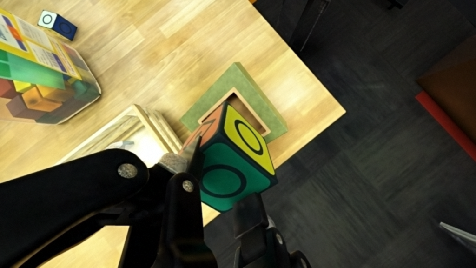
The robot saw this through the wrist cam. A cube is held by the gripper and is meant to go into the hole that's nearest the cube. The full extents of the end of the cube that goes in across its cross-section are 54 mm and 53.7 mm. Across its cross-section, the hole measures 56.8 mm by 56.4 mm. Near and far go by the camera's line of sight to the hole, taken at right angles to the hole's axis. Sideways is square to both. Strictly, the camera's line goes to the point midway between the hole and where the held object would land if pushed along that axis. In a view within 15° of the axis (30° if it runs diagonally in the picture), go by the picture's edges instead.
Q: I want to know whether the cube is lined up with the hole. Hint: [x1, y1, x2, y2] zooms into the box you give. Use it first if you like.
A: [170, 60, 320, 210]
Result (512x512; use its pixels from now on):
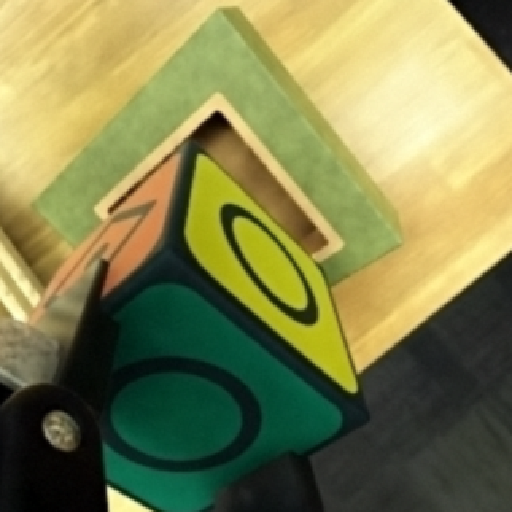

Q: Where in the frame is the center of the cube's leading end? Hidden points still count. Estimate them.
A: (193, 266)

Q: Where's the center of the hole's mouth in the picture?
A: (213, 226)

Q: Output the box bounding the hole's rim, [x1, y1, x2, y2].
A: [105, 108, 330, 321]

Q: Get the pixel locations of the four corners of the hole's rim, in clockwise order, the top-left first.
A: (105, 211), (217, 108), (330, 243), (210, 321)

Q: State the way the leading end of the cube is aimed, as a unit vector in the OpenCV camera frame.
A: [-0.01, -0.51, 0.86]

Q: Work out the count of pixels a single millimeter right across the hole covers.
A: 2.9

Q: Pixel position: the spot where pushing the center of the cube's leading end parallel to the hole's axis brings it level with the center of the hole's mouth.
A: (220, 221)

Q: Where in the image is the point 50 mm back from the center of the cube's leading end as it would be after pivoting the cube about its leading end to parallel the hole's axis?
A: (121, 387)

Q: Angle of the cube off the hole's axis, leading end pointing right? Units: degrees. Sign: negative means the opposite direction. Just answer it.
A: -13

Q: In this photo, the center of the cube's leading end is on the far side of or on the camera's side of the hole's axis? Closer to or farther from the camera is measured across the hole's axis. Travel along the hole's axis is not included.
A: Camera's side

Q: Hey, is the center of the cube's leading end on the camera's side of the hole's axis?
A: Yes
